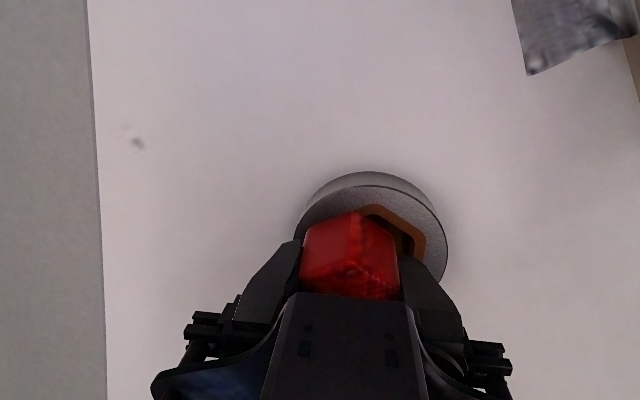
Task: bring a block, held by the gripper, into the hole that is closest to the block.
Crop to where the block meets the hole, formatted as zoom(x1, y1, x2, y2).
zoom(240, 120, 490, 370)
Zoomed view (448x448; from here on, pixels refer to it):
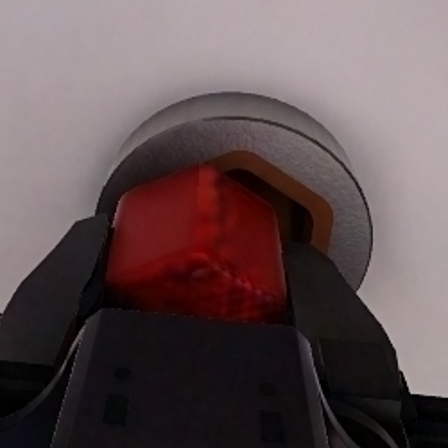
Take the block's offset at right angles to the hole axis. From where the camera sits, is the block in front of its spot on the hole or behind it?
in front
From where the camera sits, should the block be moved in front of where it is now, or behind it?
behind
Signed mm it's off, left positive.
9 mm
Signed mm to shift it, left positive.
-9 mm
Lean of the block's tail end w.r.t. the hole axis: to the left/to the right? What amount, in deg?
0.4° right
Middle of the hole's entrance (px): [229, 245]
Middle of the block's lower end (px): [194, 236]
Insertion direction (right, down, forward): [0.11, -0.40, 0.91]
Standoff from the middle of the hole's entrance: 1 mm
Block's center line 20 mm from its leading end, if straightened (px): [190, 282]
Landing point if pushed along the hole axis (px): [194, 234]
